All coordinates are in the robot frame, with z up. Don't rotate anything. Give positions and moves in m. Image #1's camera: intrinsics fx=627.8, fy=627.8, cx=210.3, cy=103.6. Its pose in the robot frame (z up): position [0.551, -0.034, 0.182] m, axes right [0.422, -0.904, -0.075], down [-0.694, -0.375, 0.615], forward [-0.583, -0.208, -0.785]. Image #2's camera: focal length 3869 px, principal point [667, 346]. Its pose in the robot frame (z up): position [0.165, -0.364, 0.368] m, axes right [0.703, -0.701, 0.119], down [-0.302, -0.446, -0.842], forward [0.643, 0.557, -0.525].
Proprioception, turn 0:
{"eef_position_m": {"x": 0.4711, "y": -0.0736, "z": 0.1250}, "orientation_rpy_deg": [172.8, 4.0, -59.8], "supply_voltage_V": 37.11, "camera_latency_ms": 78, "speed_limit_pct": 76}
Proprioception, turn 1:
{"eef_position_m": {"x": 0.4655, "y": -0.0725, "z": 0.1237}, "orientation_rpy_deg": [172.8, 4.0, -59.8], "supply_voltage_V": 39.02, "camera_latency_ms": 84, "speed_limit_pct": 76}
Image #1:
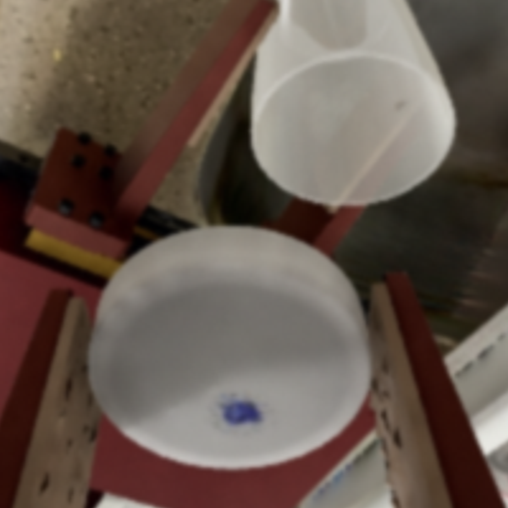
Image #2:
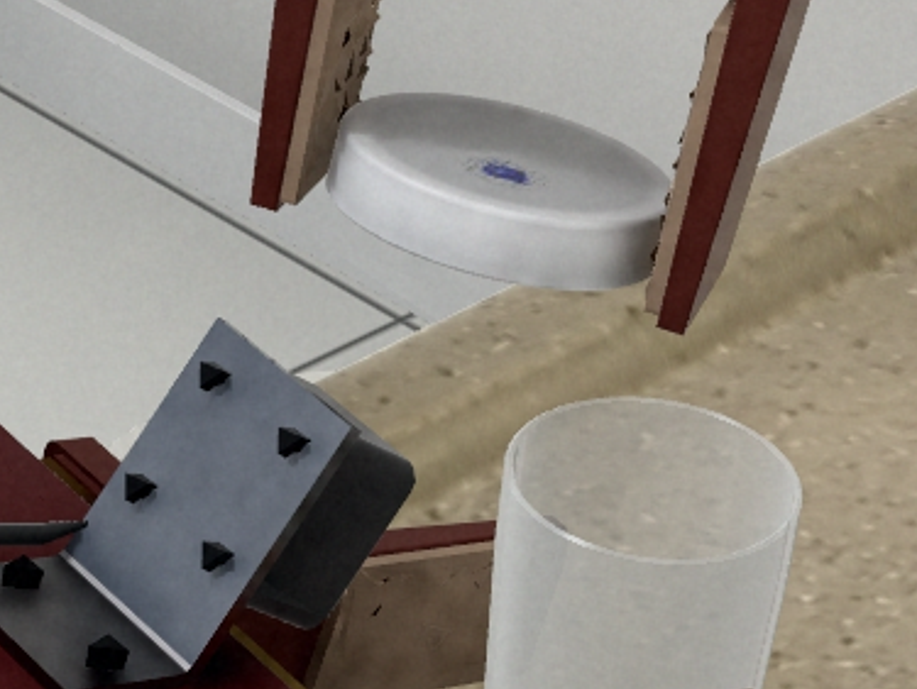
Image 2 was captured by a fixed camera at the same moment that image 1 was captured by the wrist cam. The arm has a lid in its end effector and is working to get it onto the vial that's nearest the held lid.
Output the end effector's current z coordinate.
0.1237
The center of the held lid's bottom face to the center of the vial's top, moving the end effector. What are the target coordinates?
{"x": 0.4849, "y": -0.0878, "z": 0.0860}
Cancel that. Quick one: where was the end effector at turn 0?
{"x": 0.4711, "y": -0.0736, "z": 0.1250}
